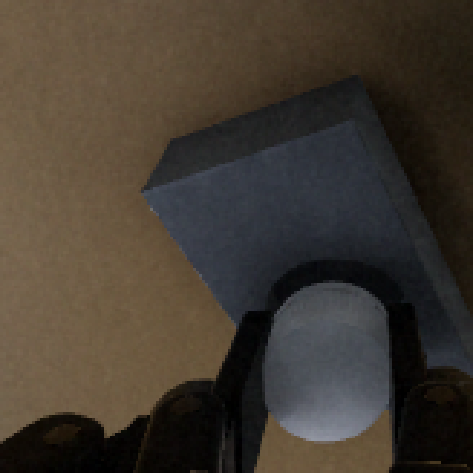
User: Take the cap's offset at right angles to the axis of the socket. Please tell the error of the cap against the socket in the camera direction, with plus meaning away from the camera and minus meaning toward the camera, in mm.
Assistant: +3.5 mm
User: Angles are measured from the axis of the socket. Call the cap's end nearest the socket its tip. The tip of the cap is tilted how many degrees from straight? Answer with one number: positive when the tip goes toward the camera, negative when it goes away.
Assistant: -19.8°
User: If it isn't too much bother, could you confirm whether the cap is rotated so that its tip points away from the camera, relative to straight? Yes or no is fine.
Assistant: Yes
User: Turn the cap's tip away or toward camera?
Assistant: toward
